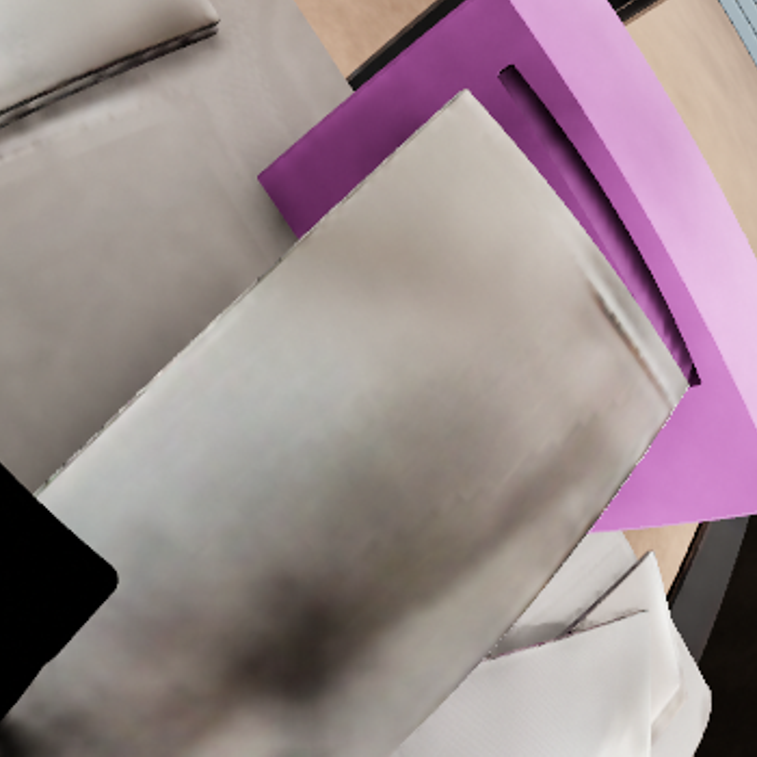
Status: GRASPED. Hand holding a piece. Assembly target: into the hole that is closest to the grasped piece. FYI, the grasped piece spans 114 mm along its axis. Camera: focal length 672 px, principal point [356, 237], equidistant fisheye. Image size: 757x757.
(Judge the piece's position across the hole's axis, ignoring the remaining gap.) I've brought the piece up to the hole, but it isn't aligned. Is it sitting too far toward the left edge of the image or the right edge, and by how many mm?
The left edge, 1.7 mm
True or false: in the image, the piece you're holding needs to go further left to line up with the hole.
False
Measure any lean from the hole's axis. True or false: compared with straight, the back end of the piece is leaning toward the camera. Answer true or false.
false
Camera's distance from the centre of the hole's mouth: 10.7 cm
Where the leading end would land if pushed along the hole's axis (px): [604, 229]
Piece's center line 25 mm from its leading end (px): [489, 375]
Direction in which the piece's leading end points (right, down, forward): [0.68, -0.66, 0.33]
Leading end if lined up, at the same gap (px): [600, 255]
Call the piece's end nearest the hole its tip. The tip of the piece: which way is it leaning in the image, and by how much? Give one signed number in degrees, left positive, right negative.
-3°
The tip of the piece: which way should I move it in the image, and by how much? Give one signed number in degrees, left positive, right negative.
3°
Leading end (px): [590, 250]
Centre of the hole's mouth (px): [614, 234]
